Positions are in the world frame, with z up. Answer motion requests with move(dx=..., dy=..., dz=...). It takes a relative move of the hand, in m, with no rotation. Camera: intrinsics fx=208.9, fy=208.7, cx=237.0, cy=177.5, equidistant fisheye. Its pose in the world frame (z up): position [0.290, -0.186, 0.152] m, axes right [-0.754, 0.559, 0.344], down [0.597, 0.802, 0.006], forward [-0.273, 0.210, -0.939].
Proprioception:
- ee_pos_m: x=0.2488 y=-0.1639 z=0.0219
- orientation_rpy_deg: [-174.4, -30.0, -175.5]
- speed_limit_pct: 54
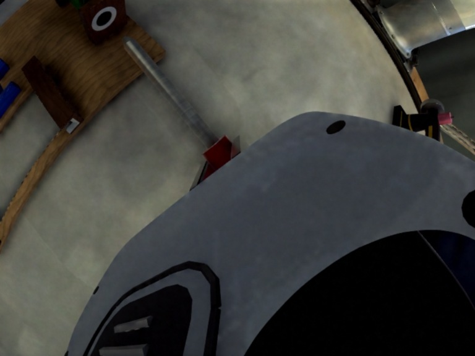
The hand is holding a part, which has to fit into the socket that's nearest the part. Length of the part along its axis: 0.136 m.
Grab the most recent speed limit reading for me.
54%
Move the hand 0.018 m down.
move(dx=0.0000, dy=0.0000, dz=-0.0180)
